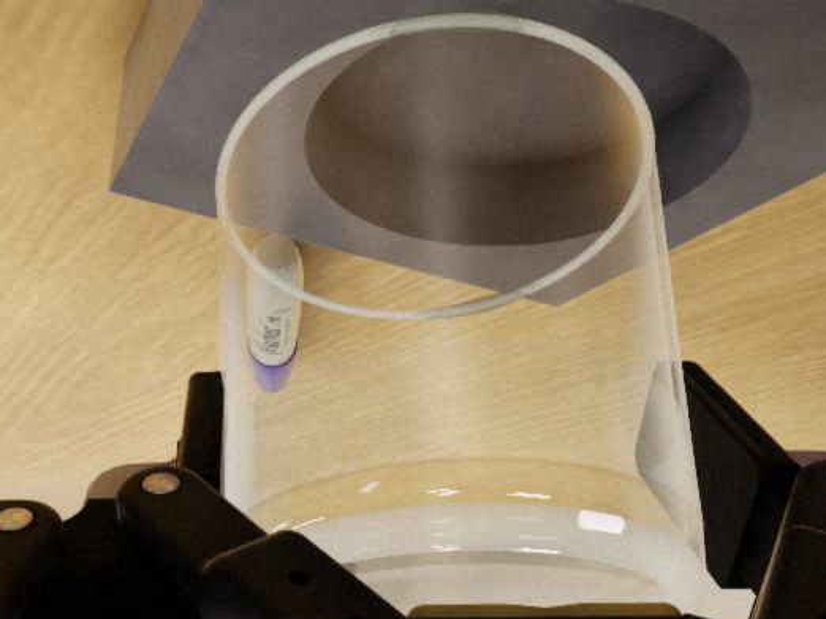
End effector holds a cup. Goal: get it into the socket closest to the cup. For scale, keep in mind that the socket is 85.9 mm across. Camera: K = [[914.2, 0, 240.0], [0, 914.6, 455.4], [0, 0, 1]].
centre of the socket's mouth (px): (515, 149)
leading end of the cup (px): (427, 189)
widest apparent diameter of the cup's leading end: 440 px
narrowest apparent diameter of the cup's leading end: 299 px
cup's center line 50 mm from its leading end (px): (443, 415)
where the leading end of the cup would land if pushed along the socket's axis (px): (430, 126)
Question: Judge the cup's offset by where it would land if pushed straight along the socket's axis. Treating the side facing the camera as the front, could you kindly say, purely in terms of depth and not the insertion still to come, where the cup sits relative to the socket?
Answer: In front of it
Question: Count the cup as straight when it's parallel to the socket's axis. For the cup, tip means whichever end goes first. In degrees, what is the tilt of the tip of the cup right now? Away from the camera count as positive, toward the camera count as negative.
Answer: +11°
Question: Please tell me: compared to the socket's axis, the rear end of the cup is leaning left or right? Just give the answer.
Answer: right
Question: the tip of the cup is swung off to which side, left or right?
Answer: left
